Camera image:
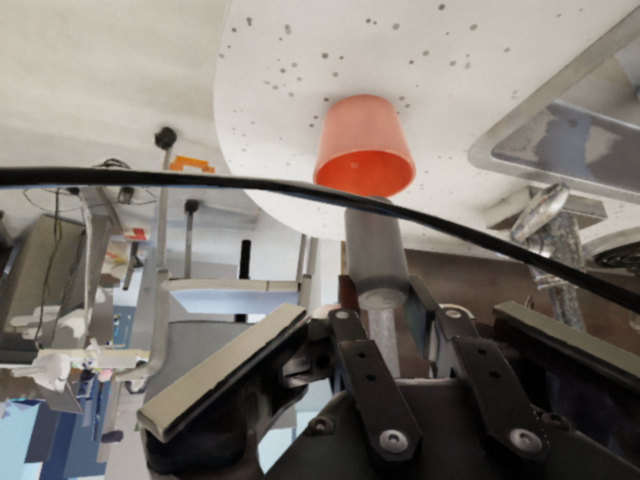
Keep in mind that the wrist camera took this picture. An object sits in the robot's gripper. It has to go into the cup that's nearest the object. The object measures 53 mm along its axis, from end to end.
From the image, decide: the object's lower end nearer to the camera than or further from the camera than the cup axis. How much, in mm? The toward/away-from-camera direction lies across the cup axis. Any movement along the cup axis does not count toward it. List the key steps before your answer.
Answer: Leading end at (369, 211), cup at (363, 179)
Gap along the axis ≈ 20.4 mm
Pushed straight in, it lands at (367, 178)
Its miss has a component of 0.7 px nearer to the camera
Scale that way ≈ 0.94 px/mm
Offset = 0.7 / 0.94 = 0.7 mm
So: nearer, 0.7 mm

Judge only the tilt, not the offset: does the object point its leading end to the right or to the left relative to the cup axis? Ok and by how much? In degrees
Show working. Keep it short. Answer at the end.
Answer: Leading end at (369, 211)
50 mm back along its center line: (380, 294)
If it were straight, that would be at (375, 303)
The difference has a component of 4.7 px to the right
At about 2.16 px/mm, that's 4.7 / 2.16 = 2.2 mm
Its rear end leans asin(2.2 / 50) = 3° that way, so its leading end points to the left
So: left, 3°

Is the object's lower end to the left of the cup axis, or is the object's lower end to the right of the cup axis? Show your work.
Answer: Leading end at (369, 211), cup at (363, 179)
Gap along the axis ≈ 20.4 mm
Pushed straight in, it lands at (367, 178)
Its miss has a component of 3.9 px to the right
Scale that way ≈ 1.8 px/mm
Offset = 3.9 / 1.8 = 2.2 mm
So: right

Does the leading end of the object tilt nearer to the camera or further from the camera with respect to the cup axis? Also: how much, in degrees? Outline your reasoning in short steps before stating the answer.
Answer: If it were straight, the object would be seen about 64° from end-on
It's seen about 49° from end-on
Its rear end leans 64 - 49 = 15° nearer to the camera, so its leading end points further from the camera
So: further, 15°

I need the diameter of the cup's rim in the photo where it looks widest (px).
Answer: 96 px

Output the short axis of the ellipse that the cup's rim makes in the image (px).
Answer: 51 px

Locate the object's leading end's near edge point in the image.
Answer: (368, 193)

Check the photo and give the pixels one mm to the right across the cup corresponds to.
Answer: 1.8

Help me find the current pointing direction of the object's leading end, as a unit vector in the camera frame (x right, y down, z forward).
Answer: [-0.01, -0.80, 0.60]

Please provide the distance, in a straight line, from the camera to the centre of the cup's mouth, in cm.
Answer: 20.1 cm

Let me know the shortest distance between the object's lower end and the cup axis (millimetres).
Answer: 2.3 mm
